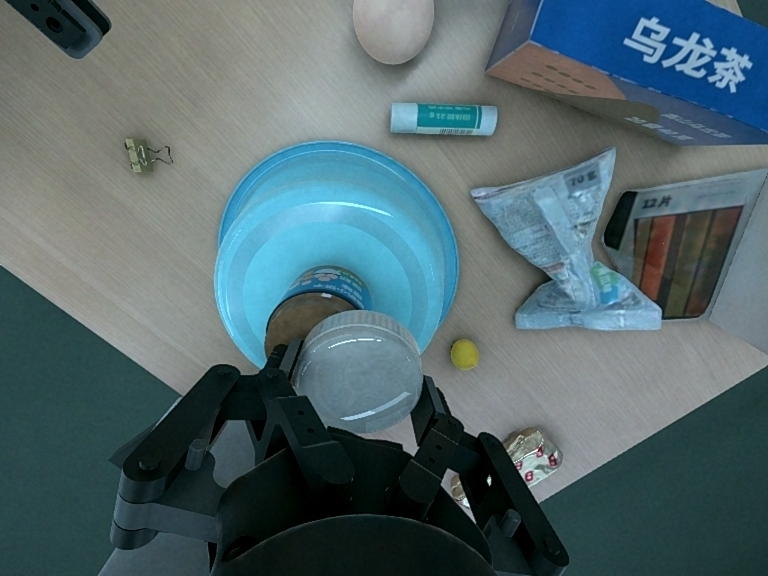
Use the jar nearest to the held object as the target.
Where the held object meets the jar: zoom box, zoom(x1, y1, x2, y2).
zoom(220, 180, 600, 560)
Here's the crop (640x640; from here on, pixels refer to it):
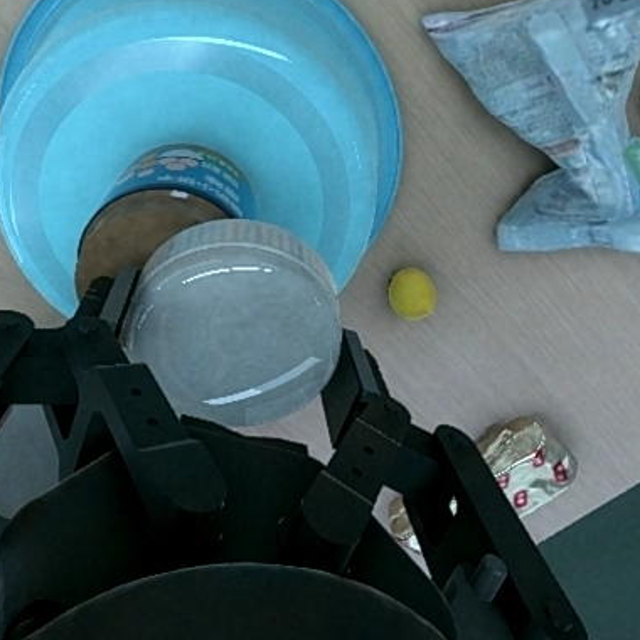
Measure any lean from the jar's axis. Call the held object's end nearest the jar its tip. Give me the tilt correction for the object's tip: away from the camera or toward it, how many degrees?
Away from the camera, 2°
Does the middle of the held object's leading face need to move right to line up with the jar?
No
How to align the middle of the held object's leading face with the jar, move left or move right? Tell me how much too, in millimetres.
27.9 mm left
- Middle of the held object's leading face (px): (237, 306)
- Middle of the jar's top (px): (160, 287)
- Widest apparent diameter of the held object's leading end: 200 px
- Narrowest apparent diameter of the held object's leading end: 164 px
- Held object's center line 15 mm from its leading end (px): (235, 334)
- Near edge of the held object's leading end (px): (258, 220)
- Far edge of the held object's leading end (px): (218, 381)
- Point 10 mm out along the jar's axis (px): (155, 303)
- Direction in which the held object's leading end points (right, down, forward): [-0.02, -0.42, 0.91]
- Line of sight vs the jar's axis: 34°
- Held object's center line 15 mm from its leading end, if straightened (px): (234, 332)
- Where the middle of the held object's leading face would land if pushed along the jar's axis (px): (238, 292)
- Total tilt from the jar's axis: 3°
